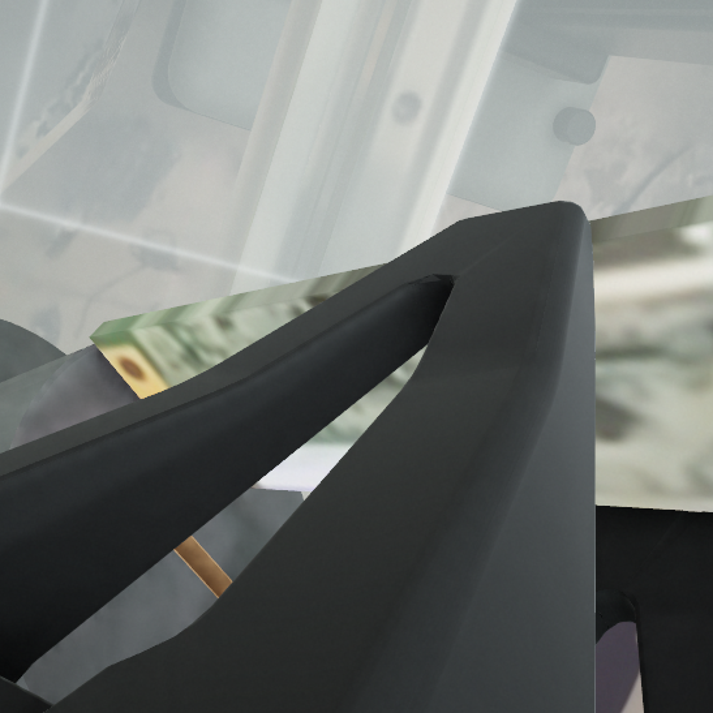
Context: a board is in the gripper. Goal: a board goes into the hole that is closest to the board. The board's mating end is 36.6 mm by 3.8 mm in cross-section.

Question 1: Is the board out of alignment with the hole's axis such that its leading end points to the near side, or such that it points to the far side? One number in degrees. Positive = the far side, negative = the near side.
16

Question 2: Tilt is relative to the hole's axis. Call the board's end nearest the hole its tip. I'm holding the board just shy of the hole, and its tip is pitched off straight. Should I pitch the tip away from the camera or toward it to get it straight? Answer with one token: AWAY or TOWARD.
TOWARD

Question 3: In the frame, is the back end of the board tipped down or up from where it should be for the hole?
down

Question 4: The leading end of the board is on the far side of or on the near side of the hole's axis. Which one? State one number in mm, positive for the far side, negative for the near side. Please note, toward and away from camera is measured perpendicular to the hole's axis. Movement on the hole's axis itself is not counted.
-2

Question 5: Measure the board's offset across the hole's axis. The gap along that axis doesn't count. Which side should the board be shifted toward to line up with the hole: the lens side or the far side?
the far side
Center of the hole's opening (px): (191, 552)
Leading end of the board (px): (160, 407)
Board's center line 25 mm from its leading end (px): (253, 402)
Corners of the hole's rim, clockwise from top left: (131, 469), (254, 607), (247, 629), (120, 489)
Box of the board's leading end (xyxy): [86, 322, 225, 485]
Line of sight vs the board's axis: 34 degrees
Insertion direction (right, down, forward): [-0.84, 0.32, 0.44]
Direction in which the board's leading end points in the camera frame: [-0.71, 0.12, 0.69]
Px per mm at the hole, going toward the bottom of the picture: 6.0
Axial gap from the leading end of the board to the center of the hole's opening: 3 mm
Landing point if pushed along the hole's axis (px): (149, 411)
